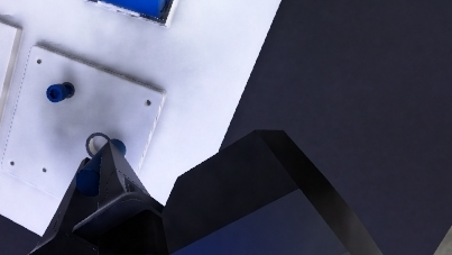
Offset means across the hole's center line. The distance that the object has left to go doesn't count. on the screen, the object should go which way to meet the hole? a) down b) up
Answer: a

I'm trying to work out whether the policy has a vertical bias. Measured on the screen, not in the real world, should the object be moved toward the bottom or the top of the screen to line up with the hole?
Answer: Bottom

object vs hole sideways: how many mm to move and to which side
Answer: 14.6 mm, left

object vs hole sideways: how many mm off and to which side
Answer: 14.6 mm, right
